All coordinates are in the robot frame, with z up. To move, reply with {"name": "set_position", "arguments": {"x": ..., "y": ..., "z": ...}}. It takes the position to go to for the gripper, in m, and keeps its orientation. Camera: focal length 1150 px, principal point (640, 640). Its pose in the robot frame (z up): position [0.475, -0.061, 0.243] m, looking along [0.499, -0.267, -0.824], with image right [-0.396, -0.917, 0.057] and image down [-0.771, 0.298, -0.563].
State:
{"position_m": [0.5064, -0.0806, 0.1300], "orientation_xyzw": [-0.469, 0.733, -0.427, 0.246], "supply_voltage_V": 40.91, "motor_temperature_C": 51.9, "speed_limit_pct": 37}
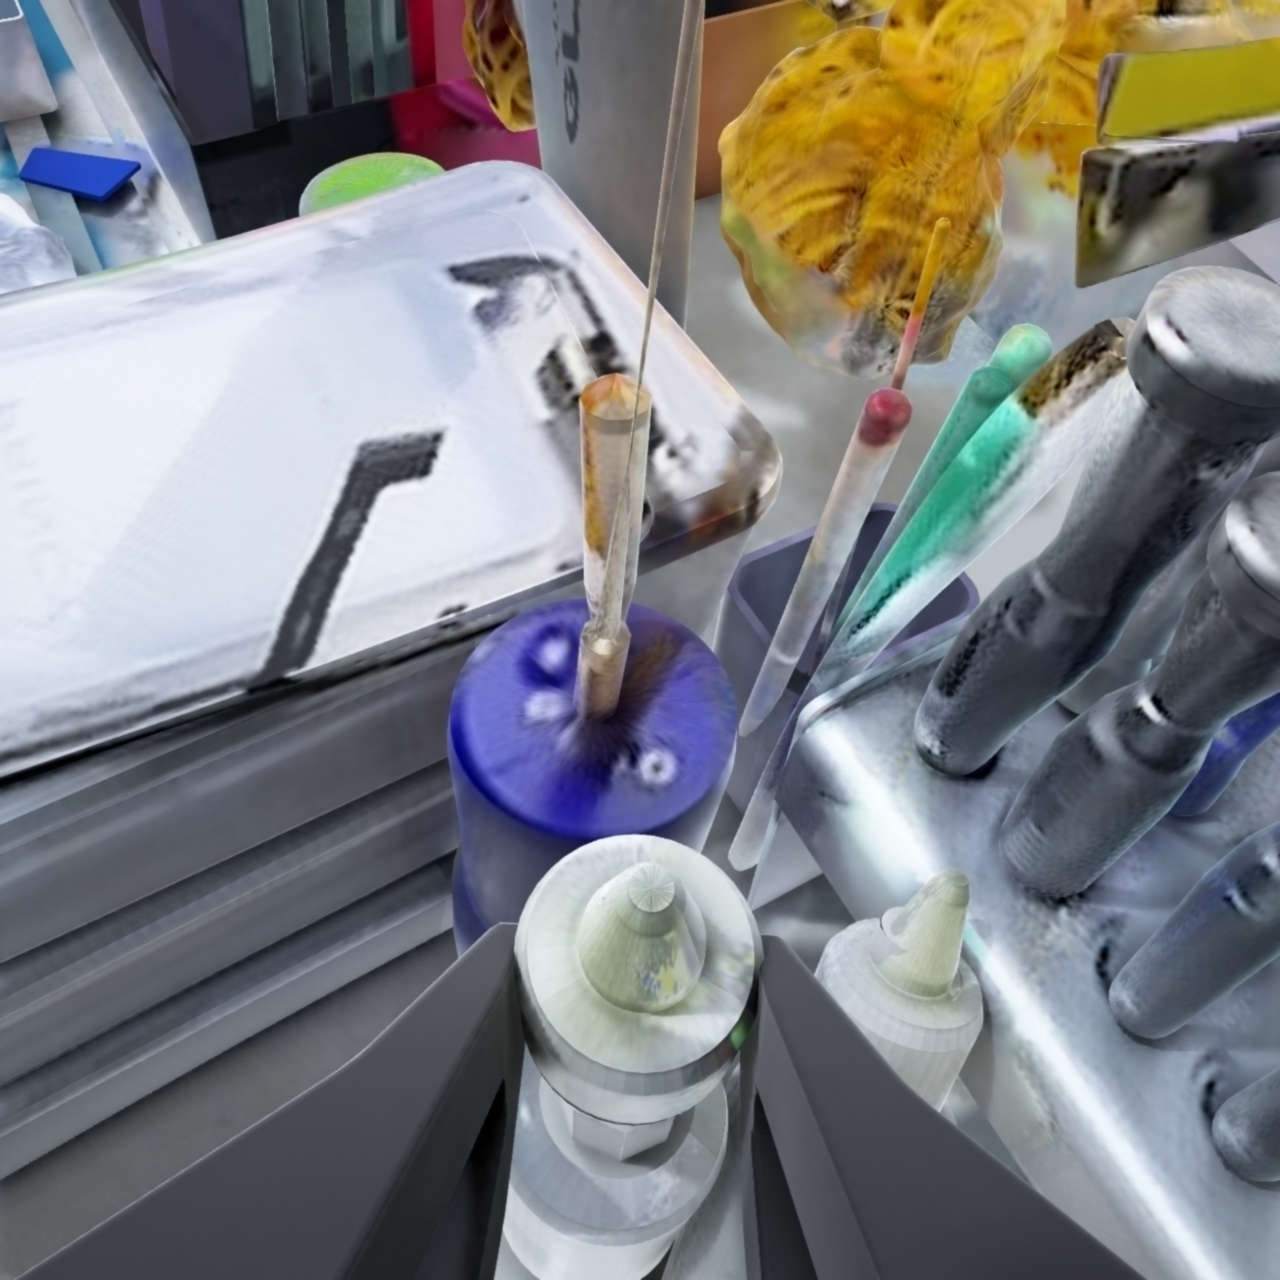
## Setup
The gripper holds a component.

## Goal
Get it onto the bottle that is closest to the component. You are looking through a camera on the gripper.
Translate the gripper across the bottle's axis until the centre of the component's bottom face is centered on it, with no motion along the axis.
{"name": "set_position", "arguments": {"x": 0.5094, "y": -0.0830, "z": 0.1300}}
